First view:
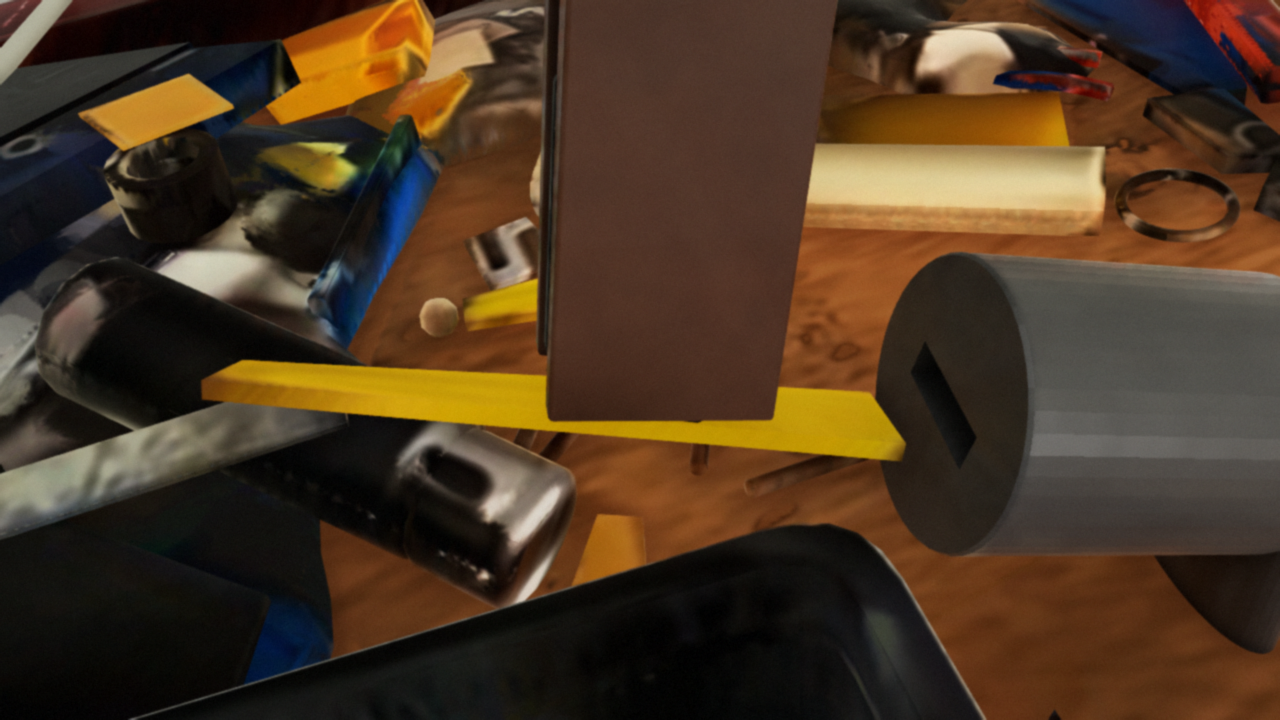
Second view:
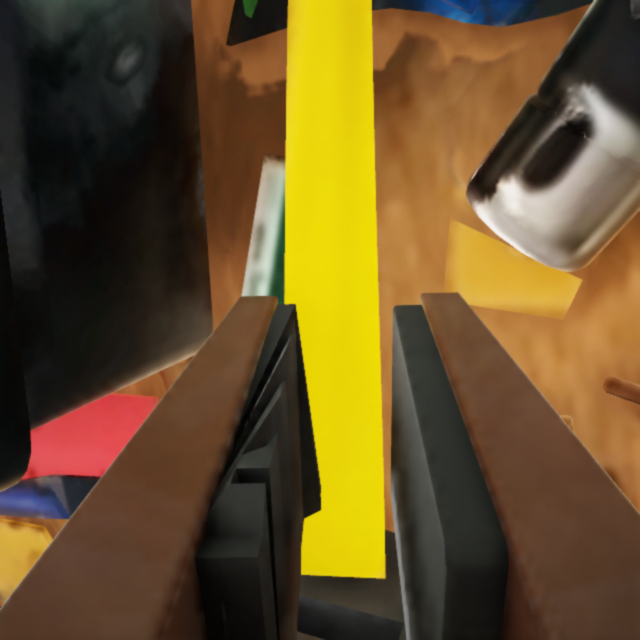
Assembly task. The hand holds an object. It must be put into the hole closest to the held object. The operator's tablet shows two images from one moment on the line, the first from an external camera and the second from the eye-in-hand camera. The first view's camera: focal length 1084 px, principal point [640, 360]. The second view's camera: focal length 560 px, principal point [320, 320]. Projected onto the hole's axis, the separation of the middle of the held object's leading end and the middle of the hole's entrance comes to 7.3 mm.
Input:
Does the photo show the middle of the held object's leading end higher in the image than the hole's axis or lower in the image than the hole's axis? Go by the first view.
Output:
lower

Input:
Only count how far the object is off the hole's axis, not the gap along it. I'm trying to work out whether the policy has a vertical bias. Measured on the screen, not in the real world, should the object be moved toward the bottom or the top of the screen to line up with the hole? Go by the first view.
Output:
Top

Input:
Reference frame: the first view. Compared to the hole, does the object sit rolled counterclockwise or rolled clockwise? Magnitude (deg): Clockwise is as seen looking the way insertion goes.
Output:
18 deg counterclockwise

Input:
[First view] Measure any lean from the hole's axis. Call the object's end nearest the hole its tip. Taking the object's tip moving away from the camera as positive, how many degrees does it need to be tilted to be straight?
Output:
4°

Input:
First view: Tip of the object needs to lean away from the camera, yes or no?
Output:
Yes

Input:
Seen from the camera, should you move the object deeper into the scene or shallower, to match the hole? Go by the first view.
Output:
Shallower

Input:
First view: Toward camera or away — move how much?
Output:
1.4 mm toward the camera.

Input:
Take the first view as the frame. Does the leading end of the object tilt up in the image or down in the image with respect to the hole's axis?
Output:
down

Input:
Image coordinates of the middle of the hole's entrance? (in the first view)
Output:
[941, 403]

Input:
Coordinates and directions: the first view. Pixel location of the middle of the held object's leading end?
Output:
[885, 425]

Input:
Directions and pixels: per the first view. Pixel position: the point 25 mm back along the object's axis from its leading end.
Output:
[699, 412]

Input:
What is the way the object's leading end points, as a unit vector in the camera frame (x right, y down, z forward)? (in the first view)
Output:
[0.98, 0.08, 0.16]

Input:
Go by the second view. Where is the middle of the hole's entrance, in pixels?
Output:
[337, 623]

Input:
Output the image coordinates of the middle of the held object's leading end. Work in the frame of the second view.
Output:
[333, 569]

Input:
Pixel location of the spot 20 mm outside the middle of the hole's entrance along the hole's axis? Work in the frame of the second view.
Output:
[324, 522]

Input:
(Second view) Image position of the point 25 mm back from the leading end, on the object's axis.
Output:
[333, 431]

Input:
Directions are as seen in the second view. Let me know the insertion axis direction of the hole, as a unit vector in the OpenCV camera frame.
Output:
[0.10, 0.90, 0.42]

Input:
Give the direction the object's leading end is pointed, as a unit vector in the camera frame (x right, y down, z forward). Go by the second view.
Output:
[0.01, 0.90, 0.43]

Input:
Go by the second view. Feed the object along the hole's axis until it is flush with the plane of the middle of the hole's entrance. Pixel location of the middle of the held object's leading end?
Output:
[337, 603]

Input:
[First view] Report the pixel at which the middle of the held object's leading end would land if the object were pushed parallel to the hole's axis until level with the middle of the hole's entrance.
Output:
[935, 426]
